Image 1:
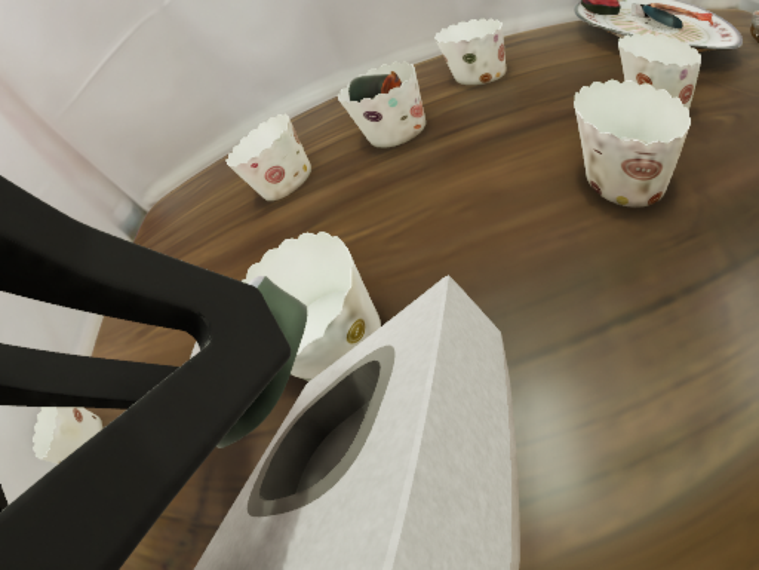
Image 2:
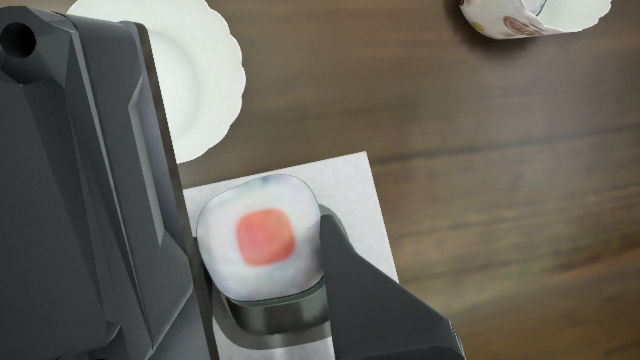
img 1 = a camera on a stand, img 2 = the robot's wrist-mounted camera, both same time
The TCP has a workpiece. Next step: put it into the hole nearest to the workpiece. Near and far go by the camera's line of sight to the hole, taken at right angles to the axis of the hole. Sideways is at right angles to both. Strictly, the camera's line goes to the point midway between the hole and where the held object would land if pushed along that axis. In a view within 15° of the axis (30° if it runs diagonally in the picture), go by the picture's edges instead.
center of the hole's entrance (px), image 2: (283, 273)

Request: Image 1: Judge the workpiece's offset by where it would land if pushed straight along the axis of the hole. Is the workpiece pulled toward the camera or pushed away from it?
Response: pushed

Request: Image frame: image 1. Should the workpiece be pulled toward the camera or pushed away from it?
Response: pulled
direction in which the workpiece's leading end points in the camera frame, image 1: [0.72, 0.59, 0.36]
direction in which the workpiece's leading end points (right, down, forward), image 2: [0.05, 0.29, 0.96]
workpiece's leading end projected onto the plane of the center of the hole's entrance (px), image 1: (318, 427)
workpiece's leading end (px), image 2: (270, 246)
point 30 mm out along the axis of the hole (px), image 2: (264, 230)
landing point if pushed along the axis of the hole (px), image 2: (280, 269)
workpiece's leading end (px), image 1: (261, 378)
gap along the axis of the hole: 16.7 mm
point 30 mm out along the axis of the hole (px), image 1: (214, 337)

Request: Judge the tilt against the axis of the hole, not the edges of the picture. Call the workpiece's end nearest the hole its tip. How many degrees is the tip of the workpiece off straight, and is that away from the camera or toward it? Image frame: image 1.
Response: 10°, away from the camera

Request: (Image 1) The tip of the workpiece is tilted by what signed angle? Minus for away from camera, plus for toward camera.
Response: -10°
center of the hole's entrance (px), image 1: (317, 430)
